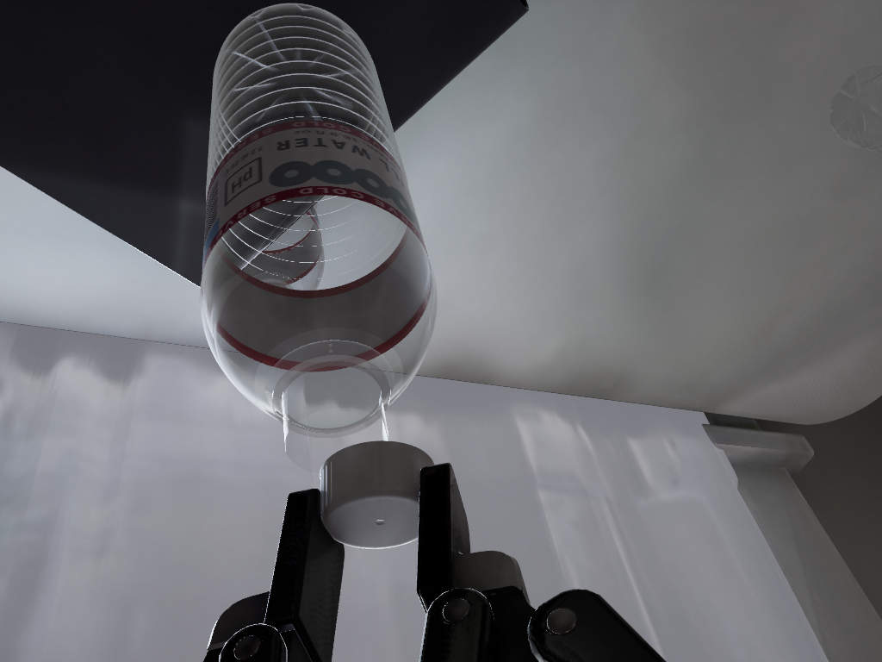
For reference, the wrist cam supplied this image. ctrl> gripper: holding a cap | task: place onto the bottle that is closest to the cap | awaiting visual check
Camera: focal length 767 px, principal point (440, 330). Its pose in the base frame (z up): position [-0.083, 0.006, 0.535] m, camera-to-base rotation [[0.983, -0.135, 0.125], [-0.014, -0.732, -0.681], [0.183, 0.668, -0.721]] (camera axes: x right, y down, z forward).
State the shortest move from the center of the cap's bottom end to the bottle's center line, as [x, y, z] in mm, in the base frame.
[-8.4, 10.6, 0.0]

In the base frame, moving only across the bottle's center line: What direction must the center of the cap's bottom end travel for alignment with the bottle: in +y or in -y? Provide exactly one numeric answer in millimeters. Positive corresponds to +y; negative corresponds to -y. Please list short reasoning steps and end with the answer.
Move right ≈ -8.4 mm, along [1.00, -0.01, 0.00]
Move away from the camera ≈ -10.5 mm, along [-0.01, -1.00, 0.00]
y: -8.4 × -0.01 + -10.5 × -1.0 = 10.6 mm
So: +10.6

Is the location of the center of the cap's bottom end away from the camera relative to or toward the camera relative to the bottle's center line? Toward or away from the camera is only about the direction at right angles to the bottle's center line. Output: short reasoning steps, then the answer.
Leading end at (377, 474), bottle at (332, 401)
Gap along the axis ≈ 15.6 mm
Pushed straight on, it lands at (370, 424)
Its miss has a component of 28.3 px away from the camera
Scale that way ≈ 2.69 px/mm
Offset = 28.3 / 2.69 = 10.5 mm
So: Away

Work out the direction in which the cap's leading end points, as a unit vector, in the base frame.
[0.09, 0.08, -0.99]

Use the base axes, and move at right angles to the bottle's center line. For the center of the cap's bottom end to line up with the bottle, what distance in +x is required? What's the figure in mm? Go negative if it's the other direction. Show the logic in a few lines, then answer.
Move right ≈ -8.4 mm, along [1.00, -0.01, 0.00]
Move away from the camera ≈ -10.5 mm, along [-0.01, -1.00, 0.00]
x: -8.4 × 1.0 + -10.5 × -0.01 = -8.3 mm
So: -8.3

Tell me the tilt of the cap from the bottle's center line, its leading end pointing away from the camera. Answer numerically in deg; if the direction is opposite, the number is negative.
-5

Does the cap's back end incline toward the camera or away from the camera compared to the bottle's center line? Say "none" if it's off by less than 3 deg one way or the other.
Away

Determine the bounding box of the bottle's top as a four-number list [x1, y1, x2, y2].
[271, 358, 391, 440]

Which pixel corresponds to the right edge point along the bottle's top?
(391, 392)

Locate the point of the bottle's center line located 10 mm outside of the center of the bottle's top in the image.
(336, 432)

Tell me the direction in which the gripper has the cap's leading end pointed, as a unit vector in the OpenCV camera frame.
[-0.10, -0.73, 0.67]

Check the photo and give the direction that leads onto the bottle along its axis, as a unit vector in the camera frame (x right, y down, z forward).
[-0.18, -0.67, 0.72]

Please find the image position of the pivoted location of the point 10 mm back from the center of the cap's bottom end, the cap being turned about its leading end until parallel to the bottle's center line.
(383, 509)
